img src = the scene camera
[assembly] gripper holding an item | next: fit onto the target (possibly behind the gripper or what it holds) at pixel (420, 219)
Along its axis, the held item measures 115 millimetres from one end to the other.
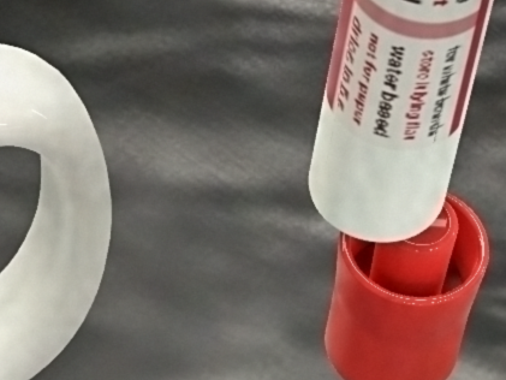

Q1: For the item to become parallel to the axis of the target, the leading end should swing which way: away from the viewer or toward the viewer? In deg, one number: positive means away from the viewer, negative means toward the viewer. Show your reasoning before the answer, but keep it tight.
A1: If it were straight, the item would be seen about 38° from end-on
It's seen about 38° from end-on
Its tail end leans 38 - 38 = 0°
Answer: 0

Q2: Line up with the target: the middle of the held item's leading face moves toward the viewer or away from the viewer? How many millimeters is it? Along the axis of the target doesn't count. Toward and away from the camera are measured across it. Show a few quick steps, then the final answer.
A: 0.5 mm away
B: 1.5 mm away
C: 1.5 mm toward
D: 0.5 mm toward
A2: Leading end at (376, 189), target at (420, 219)
Gap along the axis ≈ 2.1 mm
Pushed straight on, it lands at (373, 199)
Its miss has a component of 9.4 px away from the viewer
Scale that way ≈ 6.47 px/mm
Offset = 9.4 / 6.47 = 1.5 mm
Answer: C
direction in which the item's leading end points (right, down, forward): [-0.12, 0.59, 0.80]
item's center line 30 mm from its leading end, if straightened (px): (408, 37)
